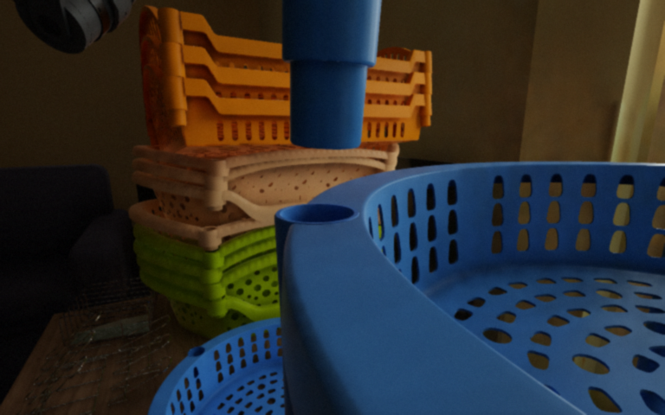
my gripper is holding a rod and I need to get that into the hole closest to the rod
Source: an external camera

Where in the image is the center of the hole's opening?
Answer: (317, 212)

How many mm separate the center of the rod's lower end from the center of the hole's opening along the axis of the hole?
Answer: 18.4 mm

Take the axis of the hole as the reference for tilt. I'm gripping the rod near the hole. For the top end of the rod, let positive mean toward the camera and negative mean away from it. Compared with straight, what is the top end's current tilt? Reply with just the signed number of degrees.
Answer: 5

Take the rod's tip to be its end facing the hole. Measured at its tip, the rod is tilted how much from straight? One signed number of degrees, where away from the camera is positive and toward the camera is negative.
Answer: +5°

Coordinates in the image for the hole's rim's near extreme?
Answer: (316, 222)

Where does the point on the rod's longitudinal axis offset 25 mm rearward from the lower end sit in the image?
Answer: (330, 30)

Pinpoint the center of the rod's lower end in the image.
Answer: (325, 144)

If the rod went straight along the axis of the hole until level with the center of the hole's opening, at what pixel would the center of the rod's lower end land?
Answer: (325, 216)

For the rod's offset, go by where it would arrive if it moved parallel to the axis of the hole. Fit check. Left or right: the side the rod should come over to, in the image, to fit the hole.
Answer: Left

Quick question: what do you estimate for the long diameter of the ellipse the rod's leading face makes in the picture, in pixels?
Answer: 71 px

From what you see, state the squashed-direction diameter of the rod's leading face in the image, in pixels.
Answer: 10 px

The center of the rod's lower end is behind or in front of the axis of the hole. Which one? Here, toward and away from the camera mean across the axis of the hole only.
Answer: In front

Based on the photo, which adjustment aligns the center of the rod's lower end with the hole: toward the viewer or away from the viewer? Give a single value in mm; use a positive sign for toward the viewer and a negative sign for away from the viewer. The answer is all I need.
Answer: -4.8
